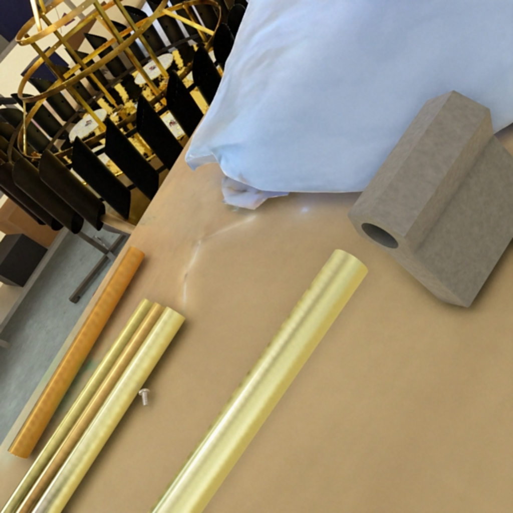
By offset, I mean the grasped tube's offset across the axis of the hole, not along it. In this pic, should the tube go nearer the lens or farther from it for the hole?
Farther
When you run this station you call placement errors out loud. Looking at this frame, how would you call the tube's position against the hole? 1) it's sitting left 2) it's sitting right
1
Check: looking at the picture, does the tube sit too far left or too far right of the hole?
Too far left
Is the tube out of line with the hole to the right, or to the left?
left
